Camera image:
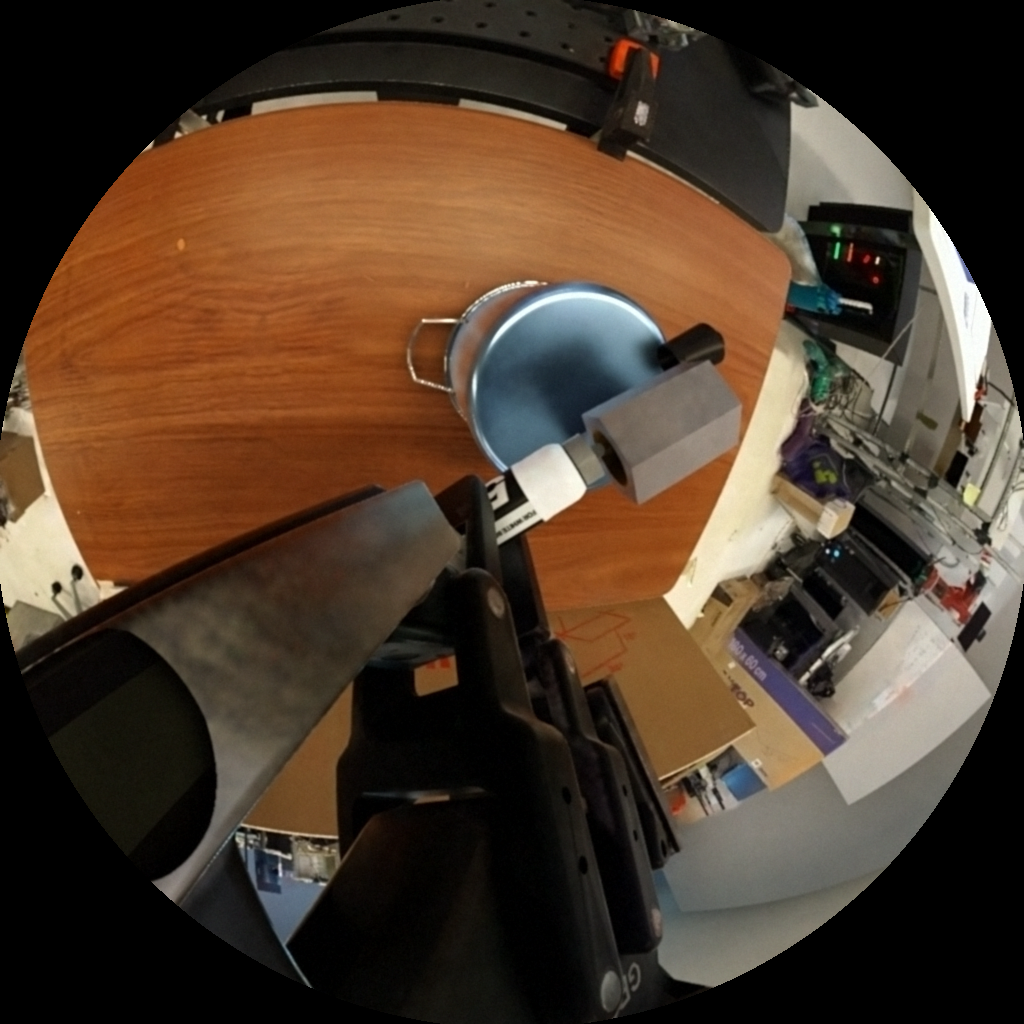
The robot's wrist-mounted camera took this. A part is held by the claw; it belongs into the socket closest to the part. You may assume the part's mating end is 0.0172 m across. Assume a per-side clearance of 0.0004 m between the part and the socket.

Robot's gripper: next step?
Swing the part's rear end 3° toward the top of the picture and 6° nearer to the camera, pivoting on its leading end. Shift the part 0.0035 m toward the bottom of the picture and 0.0044 m further from the camera. Then guide it straight in.
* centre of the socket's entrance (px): (609, 458)
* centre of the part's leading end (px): (603, 446)
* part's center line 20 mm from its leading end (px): (539, 486)
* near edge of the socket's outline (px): (617, 454)
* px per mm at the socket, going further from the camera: 0.9
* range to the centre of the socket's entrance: 10.0 cm
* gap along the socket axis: 0.0010 m
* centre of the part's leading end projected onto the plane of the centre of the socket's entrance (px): (606, 444)
